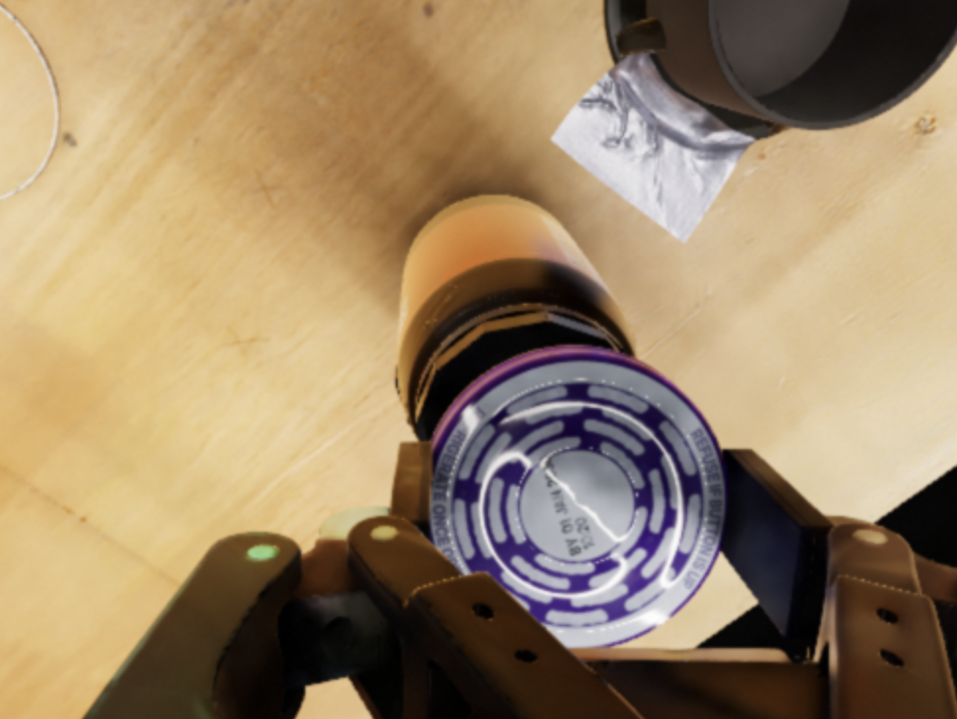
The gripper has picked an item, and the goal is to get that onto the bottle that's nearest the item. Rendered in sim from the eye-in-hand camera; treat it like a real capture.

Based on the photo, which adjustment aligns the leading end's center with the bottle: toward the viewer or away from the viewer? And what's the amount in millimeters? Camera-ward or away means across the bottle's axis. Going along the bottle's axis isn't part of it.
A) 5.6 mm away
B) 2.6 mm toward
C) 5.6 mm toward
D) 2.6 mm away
B
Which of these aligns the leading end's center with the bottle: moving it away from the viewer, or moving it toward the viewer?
toward
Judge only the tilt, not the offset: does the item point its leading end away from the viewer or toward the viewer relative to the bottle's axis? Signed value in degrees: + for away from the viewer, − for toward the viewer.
+15
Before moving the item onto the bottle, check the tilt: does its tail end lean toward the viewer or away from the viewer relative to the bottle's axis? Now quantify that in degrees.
15° toward
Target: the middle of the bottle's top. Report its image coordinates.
(533, 430)
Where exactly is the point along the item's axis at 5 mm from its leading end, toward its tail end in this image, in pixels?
(574, 501)
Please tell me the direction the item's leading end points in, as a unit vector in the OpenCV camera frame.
[-0.02, -0.12, 0.99]
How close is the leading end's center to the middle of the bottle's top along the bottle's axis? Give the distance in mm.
26.4 mm
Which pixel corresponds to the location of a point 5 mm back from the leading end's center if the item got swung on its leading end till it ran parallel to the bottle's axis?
(574, 507)
